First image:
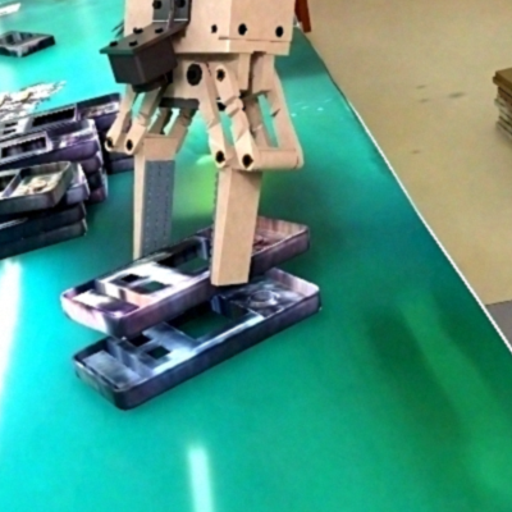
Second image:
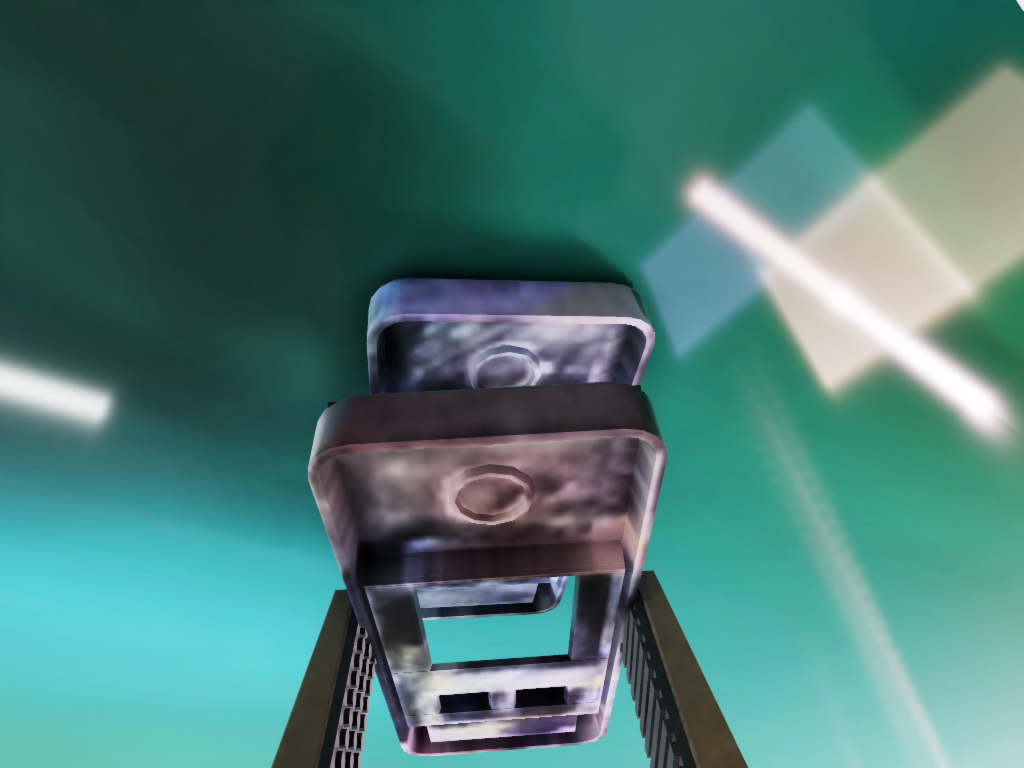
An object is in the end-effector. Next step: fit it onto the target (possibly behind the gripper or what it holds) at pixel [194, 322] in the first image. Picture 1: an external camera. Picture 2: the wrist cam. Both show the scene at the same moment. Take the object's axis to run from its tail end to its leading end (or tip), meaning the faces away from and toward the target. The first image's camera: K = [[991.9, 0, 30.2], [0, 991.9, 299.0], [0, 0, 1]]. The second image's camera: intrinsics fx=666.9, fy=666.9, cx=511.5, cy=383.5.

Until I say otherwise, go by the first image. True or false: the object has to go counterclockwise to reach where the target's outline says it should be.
False.
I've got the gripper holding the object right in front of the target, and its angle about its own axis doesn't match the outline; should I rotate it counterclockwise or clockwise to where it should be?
Rotate it 7° clockwise.
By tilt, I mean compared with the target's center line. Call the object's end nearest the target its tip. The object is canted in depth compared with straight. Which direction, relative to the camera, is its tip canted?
Toward the camera
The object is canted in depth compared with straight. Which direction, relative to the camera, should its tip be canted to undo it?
Away from the camera
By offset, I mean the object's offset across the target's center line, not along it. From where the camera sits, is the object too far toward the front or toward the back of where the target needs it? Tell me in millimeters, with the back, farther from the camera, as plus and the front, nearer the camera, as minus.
+2 mm
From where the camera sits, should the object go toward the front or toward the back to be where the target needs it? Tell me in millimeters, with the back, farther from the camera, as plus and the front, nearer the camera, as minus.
-2 mm
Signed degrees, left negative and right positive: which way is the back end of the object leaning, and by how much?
+2°
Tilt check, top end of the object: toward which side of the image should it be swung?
Left
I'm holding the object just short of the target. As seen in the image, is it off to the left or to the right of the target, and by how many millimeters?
To the right, 2 mm
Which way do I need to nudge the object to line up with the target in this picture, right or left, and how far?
Left, 2 mm
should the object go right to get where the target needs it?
no
